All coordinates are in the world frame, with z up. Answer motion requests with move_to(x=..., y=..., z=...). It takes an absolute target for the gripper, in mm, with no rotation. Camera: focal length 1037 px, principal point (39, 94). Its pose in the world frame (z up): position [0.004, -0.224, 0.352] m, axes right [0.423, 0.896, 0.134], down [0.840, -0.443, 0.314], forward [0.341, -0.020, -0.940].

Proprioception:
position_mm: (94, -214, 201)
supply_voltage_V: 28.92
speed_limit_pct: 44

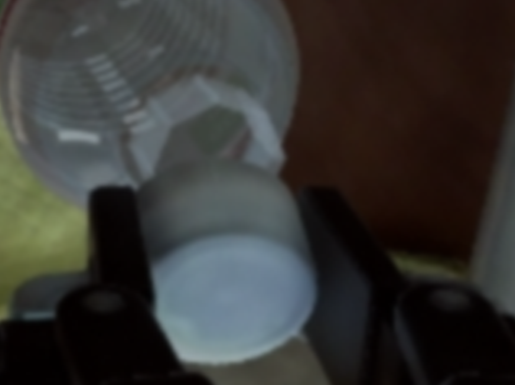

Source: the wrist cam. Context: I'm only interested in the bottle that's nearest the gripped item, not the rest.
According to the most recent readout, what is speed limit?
44%
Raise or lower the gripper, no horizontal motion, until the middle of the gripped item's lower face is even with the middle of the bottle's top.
move_to(x=94, y=-214, z=193)
